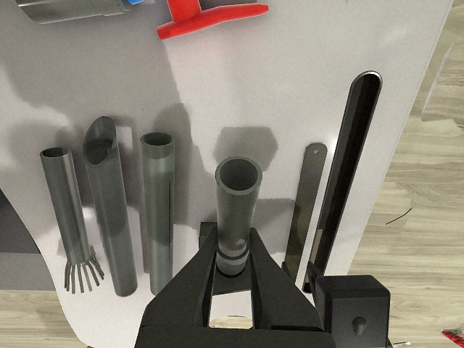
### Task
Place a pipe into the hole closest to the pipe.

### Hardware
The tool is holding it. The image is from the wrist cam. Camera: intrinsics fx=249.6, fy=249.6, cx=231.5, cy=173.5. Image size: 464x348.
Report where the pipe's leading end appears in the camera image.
(231, 259)

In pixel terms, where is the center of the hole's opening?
(230, 259)

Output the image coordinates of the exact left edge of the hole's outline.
(213, 259)

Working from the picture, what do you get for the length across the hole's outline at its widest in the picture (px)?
35

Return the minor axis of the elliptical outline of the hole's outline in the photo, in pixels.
33

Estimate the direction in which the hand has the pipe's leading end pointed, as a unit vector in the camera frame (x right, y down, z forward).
[-0.03, 0.55, 0.83]

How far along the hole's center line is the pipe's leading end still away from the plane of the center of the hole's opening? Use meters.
Hard to tell from nearly end-on: probably 0.0000 to 0.0100 m. A look from the side would help.

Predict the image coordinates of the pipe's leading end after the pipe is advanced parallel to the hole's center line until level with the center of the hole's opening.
(230, 260)

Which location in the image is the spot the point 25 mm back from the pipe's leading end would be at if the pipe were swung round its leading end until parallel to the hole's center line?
(234, 253)

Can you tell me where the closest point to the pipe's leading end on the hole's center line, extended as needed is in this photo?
(230, 259)

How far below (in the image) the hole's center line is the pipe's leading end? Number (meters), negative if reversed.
0.0003

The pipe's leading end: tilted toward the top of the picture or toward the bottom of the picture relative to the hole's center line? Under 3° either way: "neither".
Down

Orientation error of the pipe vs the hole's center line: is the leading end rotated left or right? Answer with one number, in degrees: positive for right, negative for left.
5

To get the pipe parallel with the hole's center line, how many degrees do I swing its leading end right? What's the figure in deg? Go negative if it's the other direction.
-5
